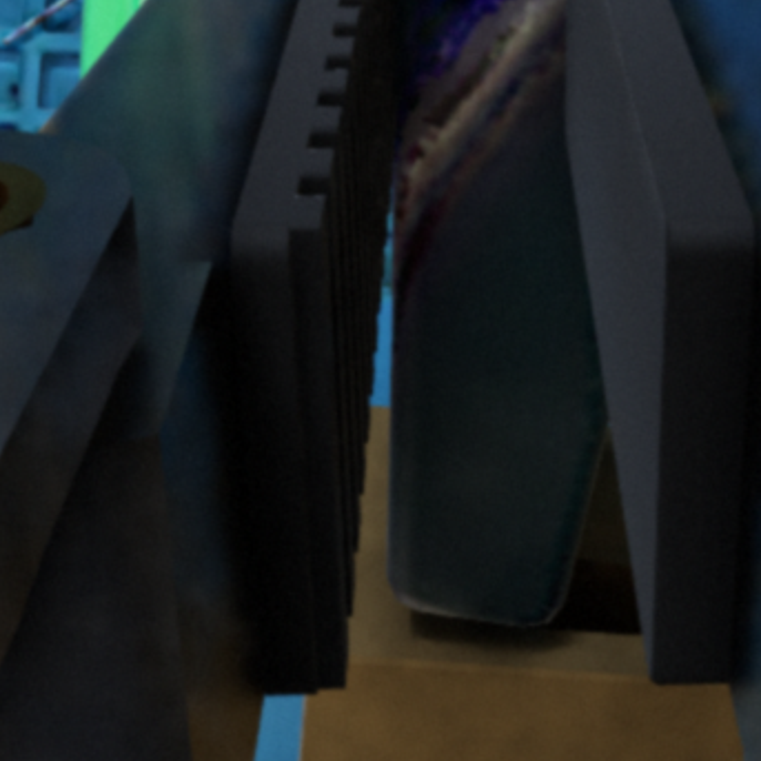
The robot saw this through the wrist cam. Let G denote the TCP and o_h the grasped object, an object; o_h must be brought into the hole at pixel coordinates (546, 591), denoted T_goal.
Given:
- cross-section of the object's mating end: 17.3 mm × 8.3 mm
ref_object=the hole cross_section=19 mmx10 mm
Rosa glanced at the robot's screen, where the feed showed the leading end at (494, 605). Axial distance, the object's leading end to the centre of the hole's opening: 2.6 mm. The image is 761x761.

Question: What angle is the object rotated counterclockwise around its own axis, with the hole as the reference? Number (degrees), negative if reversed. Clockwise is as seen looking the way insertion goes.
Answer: -3
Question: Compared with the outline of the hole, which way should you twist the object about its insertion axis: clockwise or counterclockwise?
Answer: Twist it counterclockwise.
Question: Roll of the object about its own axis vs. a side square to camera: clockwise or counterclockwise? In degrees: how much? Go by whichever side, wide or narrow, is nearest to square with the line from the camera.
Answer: 2 degrees clockwise
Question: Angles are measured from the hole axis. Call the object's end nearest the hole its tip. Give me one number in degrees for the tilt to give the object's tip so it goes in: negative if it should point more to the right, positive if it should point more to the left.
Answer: +8°
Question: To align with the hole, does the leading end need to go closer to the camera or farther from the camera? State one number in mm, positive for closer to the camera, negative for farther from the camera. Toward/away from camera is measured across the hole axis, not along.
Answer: -6
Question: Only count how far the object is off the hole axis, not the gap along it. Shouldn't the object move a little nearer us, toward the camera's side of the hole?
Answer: No
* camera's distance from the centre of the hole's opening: 14.6 cm
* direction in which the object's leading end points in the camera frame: [0.01, 0.94, 0.35]
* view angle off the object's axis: 52 degrees
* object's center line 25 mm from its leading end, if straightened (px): (532, 341)
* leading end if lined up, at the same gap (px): (550, 566)
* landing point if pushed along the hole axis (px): (490, 630)
